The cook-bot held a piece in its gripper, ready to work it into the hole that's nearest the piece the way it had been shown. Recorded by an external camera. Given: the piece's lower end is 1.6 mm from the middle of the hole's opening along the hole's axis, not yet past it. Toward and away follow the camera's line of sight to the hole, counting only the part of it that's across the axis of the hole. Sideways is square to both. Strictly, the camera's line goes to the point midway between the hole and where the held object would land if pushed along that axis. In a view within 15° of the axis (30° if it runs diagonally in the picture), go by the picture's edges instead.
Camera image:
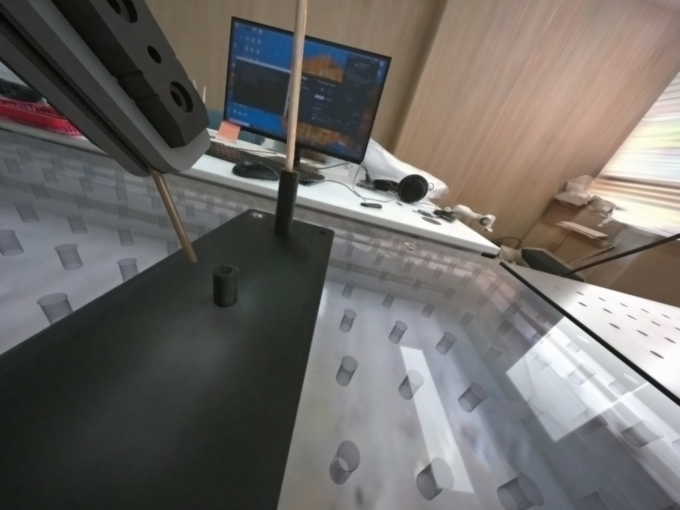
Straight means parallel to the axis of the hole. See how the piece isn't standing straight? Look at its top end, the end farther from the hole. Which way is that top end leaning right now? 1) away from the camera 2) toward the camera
1

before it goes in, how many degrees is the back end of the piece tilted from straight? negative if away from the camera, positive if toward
-17°

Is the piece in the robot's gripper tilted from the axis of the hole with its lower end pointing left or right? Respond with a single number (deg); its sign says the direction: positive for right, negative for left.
+15
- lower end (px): x=193, y=262
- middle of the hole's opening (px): x=225, y=269
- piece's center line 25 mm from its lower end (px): x=160, y=183
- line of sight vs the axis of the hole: 55°
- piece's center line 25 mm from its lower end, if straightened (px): x=186, y=186
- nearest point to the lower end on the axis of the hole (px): x=225, y=266
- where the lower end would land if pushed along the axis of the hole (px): x=193, y=265
